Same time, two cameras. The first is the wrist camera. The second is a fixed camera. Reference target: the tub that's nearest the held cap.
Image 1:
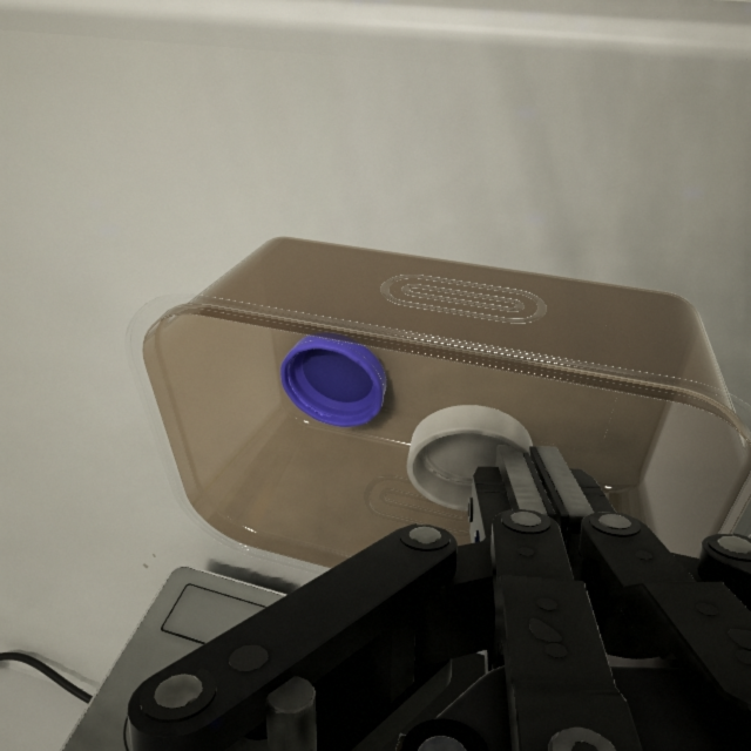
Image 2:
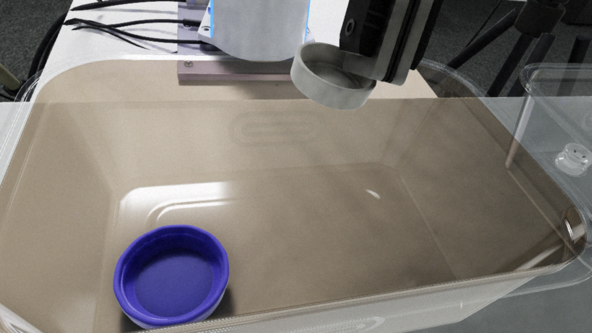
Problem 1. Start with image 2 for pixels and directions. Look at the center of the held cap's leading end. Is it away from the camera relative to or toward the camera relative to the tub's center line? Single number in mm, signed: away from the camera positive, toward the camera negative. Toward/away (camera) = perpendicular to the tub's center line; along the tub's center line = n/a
32.0

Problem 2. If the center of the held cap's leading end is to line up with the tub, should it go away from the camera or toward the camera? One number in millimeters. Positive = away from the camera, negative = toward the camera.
-32.0

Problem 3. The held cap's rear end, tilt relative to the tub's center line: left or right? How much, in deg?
Right, 9 deg

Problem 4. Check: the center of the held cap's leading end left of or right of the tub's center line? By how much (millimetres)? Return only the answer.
Right, 3.6 mm

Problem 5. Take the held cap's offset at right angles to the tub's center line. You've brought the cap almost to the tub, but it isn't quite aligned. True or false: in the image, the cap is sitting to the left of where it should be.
False

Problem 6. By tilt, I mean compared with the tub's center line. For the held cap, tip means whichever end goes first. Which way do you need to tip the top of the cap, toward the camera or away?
toward

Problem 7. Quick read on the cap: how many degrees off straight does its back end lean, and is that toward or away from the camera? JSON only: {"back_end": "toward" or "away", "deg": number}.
{"back_end": "away", "deg": 2}

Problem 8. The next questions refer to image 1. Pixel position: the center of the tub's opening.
x=412, y=494

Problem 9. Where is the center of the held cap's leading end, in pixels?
x=471, y=446

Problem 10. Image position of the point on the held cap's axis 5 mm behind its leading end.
x=470, y=461

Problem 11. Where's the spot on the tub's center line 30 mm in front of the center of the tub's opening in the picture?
x=382, y=582

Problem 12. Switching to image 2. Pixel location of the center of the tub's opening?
x=304, y=143

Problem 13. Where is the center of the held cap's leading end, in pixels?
x=328, y=84

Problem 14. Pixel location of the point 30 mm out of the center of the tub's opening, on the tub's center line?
x=322, y=59

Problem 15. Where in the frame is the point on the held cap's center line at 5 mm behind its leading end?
x=333, y=73

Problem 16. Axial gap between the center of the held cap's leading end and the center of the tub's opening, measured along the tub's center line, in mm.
3.3 mm

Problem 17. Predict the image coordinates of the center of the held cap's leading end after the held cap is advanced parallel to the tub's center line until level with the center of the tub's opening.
x=326, y=92

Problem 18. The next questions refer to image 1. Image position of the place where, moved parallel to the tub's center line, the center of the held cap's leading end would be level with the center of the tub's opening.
x=473, y=437

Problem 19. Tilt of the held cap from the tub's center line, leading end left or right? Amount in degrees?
Left, 10 deg
